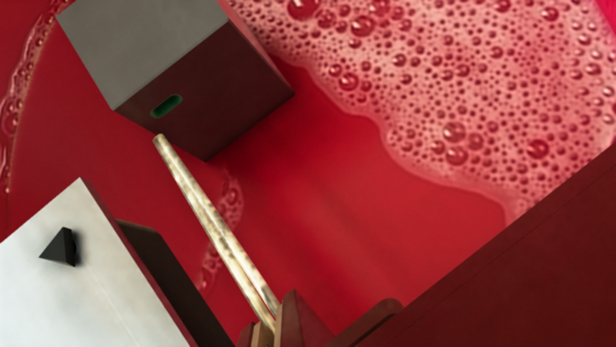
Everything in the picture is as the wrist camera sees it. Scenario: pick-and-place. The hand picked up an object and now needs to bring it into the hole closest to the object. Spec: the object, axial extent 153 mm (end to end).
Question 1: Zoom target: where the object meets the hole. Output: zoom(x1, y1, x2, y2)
zoom(60, 50, 220, 210)
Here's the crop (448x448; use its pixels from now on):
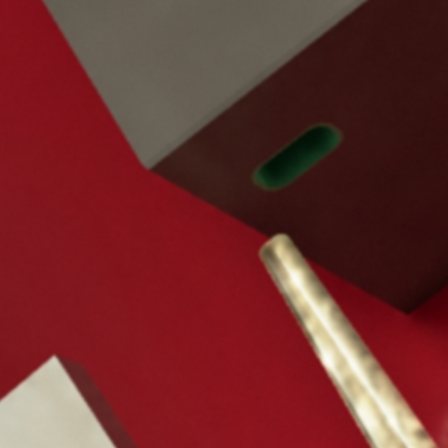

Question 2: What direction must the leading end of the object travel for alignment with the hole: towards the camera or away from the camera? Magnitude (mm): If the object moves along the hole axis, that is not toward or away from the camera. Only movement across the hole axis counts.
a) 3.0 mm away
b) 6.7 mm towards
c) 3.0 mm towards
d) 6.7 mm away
c

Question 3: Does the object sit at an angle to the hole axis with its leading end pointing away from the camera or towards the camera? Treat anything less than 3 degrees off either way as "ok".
Away

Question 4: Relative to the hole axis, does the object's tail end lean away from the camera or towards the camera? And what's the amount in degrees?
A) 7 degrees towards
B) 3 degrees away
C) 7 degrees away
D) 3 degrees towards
A

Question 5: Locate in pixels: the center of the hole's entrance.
[297, 157]

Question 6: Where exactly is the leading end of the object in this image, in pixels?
[271, 242]

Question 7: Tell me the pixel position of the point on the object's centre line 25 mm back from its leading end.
[401, 443]

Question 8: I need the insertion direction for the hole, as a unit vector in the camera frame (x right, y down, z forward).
[-0.54, -0.78, 0.32]

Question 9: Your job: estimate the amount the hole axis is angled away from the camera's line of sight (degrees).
61 degrees

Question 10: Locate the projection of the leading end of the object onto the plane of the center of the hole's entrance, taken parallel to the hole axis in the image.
[248, 205]
